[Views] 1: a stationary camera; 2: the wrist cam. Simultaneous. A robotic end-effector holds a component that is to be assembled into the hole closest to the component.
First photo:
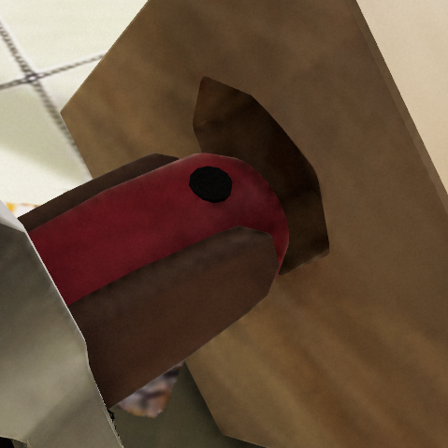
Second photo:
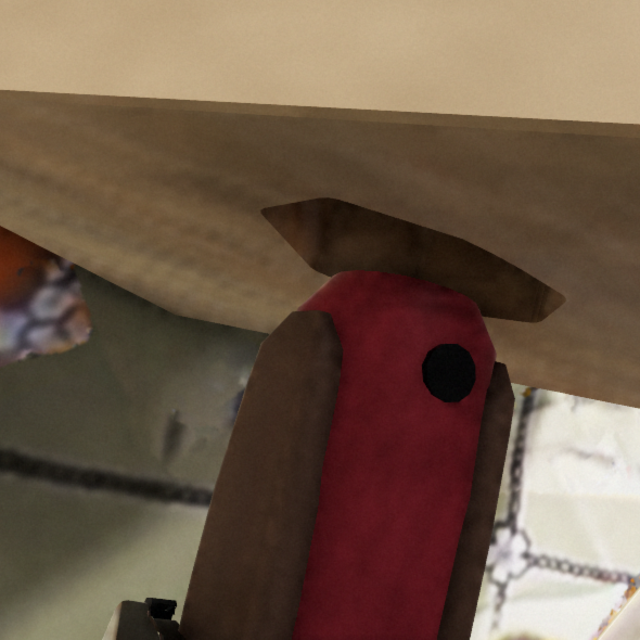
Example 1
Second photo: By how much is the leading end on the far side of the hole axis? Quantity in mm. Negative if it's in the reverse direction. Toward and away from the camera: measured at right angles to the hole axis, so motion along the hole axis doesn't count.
4.3

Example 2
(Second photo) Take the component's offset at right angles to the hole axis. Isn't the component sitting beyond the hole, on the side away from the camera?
Yes

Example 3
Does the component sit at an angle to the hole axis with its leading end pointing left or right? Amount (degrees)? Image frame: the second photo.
3.9 degrees left
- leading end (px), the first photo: (256, 206)
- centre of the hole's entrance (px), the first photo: (255, 179)
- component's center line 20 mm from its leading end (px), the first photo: (153, 265)
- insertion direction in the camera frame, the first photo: [0.79, -0.42, 0.46]
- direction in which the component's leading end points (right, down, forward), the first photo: [0.74, -0.43, 0.51]
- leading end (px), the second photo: (407, 288)
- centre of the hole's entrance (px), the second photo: (409, 268)
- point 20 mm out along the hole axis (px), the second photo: (357, 441)
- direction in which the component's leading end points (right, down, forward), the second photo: [0.20, -0.92, 0.33]
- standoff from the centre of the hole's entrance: 1.2 mm
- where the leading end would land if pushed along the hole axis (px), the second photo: (410, 278)
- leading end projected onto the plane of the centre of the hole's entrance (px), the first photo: (261, 203)

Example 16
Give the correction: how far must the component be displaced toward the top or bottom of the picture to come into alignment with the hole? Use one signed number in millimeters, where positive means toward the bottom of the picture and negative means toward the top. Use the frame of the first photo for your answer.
-3.9 mm
